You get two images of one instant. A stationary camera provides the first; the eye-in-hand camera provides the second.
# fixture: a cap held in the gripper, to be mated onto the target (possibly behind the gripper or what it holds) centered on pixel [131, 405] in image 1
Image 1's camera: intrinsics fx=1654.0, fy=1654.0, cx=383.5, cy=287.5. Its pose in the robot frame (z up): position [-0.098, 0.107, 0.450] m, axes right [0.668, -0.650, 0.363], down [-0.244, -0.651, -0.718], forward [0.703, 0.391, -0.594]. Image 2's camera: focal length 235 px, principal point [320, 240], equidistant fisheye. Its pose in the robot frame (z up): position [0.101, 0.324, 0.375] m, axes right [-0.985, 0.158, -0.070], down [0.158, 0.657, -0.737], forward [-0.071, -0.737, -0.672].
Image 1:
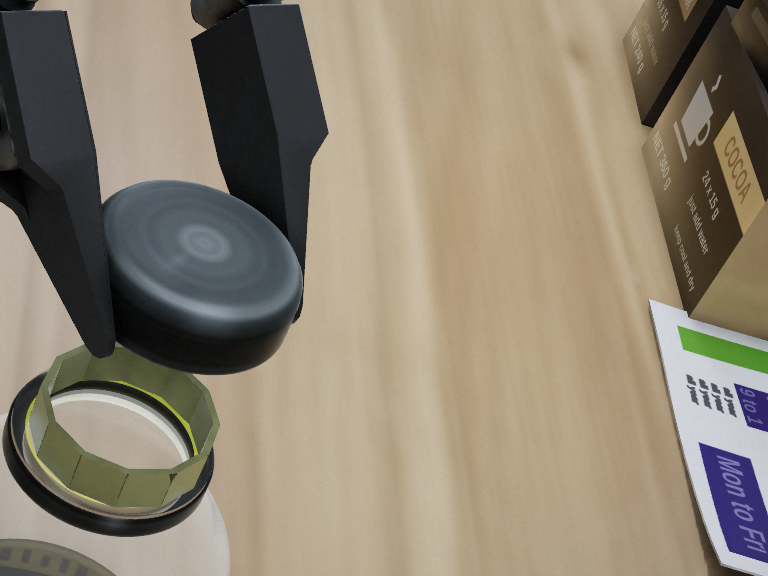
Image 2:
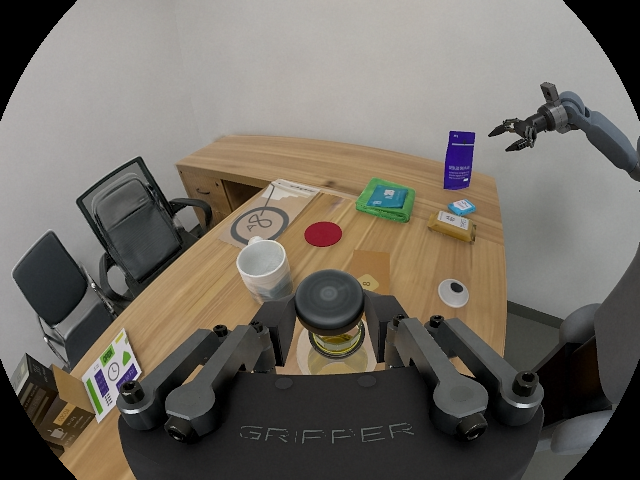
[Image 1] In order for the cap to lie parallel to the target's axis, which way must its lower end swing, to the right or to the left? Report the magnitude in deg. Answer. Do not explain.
right, 1 degree
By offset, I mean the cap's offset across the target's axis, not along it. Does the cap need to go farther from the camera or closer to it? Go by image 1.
Closer to the camera, by 4.4 mm.
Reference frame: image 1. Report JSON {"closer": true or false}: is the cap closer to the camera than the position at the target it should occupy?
{"closer": false}
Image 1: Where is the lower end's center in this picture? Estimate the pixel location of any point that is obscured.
[182, 296]
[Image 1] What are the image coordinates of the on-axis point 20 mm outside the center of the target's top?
[160, 332]
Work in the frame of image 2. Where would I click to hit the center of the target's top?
[336, 322]
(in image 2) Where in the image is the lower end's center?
[329, 306]
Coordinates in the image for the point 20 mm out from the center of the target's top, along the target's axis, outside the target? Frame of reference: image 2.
[336, 307]
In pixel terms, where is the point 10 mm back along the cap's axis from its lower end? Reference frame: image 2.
[329, 296]
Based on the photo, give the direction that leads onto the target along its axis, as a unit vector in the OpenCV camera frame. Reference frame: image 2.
[0.07, 0.74, 0.67]
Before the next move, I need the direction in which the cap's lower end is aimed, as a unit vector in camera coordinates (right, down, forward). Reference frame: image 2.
[0.08, 0.74, 0.67]
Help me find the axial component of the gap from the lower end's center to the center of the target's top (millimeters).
26.3 mm
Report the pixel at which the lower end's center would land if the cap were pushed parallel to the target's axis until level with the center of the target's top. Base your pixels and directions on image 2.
[331, 325]
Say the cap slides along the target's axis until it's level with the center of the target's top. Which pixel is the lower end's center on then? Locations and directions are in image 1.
[142, 393]
